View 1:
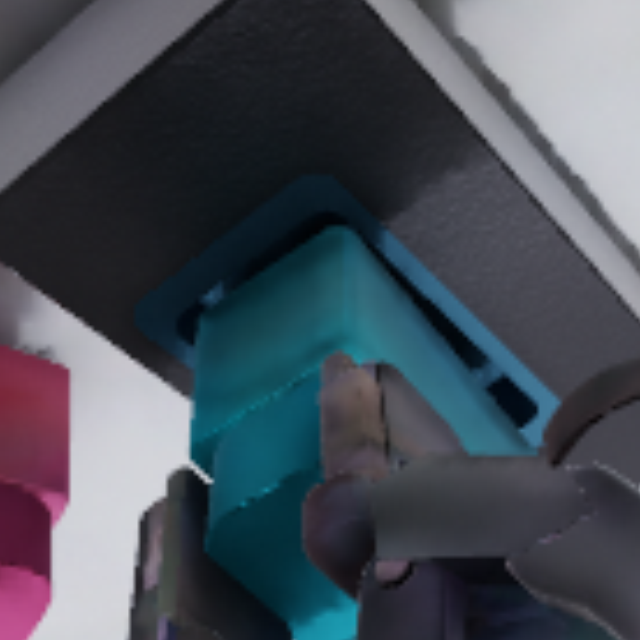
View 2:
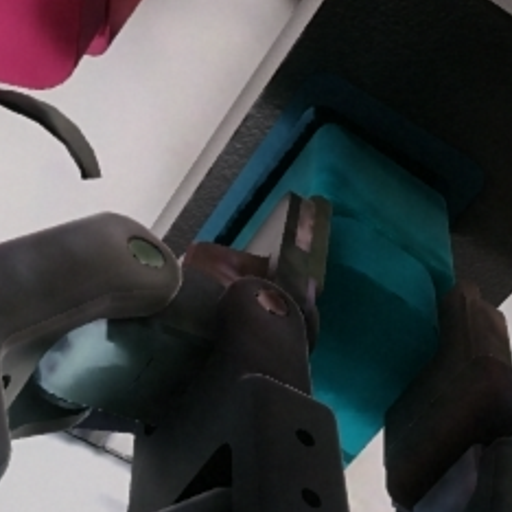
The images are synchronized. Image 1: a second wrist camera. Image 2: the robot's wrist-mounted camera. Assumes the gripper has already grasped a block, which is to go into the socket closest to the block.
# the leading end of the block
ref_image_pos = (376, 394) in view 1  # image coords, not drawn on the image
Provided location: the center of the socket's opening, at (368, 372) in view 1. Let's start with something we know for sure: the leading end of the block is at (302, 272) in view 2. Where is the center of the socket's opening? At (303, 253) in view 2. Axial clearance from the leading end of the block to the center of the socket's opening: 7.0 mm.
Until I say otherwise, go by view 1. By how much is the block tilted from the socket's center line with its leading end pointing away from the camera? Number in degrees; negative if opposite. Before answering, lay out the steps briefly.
If it were straight, the block would be seen about 44° from end-on
It's seen about 36° from end-on
Its rear end leans 44 - 36 = 8° toward the camera, so its leading end points away from the camera
Answer: 8

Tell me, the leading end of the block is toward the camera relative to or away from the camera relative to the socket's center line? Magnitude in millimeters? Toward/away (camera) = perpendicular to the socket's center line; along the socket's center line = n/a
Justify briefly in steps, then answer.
View 1: leading end at (376, 394), socket at (368, 372)
View 2: leading end at (302, 272), socket at (303, 253)
Let g be the gap along the axis, d the offset away from view 1's camera, and s the offset to the right in view 1
s ≈ 0.5 mm
In view 1 it looks 4.3 mm out along the axis: 0.68 g + 0.73 d = 4.3
In view 2 it looks 0.8 mm across the axis (right is positive): -0.75 d + 0.66 s = 0.8
Solving: g = 7.0 mm, d = -0.6 mm
Answer: 0.6 mm toward

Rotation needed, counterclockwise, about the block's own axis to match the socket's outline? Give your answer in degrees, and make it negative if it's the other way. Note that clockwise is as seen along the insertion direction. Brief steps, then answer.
Across its leading end, its midline runs from (304, 438) to (452, 348)
Matched to the socket, that would run from (306, 441) to (450, 346)
So it's rolled about 3° clockwise
Answer: 3

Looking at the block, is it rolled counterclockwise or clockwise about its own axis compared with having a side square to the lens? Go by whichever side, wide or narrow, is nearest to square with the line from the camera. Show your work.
Across its leading end, its midline runs from (304, 438) to (452, 348)
Square to the camera, that would run from (285, 401) to (467, 388)
So it's rolled about 32° counterclockwise
Answer: Counterclockwise

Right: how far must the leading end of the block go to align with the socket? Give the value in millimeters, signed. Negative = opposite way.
-0.5

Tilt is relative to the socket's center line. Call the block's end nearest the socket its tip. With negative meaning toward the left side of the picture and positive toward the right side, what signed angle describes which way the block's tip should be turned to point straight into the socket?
-6°

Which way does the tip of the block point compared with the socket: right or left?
Right
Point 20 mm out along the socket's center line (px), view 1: (387, 448)
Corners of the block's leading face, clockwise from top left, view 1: (188, 319), (342, 216), (547, 462), (404, 541)
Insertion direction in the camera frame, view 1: [-0.17, -0.71, 0.68]
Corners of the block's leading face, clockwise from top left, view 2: (328, 115), (454, 202), (280, 410), (161, 337)
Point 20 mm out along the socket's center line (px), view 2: (291, 308)
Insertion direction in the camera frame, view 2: [0.11, -0.57, 0.82]
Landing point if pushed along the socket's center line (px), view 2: (306, 254)
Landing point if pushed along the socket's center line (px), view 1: (370, 369)
